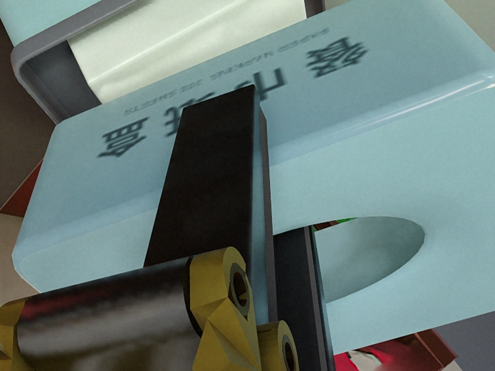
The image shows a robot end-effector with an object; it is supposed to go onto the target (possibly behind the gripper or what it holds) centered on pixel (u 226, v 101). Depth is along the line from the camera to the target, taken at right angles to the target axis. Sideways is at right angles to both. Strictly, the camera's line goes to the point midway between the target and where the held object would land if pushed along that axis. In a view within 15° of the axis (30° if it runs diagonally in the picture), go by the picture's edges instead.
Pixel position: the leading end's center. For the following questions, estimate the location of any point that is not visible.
[268, 161]
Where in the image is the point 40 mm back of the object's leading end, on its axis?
[281, 223]
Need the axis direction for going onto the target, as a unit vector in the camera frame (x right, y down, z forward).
[-0.46, -0.67, 0.58]
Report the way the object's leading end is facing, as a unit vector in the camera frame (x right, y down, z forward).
[-0.08, -0.64, 0.76]
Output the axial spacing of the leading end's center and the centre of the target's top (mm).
40.3 mm
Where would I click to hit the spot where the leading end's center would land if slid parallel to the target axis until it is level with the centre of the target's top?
[230, 111]
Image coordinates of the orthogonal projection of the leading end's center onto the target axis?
[265, 152]
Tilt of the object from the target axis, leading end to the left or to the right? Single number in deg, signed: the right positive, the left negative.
15
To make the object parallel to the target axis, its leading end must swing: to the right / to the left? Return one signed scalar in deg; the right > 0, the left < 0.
-15
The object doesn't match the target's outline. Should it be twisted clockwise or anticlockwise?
clockwise
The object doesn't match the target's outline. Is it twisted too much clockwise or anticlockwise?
anticlockwise
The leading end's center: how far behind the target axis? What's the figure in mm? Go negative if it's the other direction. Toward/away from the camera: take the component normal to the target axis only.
7.0
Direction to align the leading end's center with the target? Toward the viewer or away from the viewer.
toward
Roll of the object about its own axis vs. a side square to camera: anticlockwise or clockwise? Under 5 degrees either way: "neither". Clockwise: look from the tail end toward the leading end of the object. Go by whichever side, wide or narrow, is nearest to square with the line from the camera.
anticlockwise
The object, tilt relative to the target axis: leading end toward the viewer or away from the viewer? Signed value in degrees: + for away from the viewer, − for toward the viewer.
19
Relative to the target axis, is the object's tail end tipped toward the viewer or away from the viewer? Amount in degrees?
toward, 19 degrees
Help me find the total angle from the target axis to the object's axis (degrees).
24 degrees
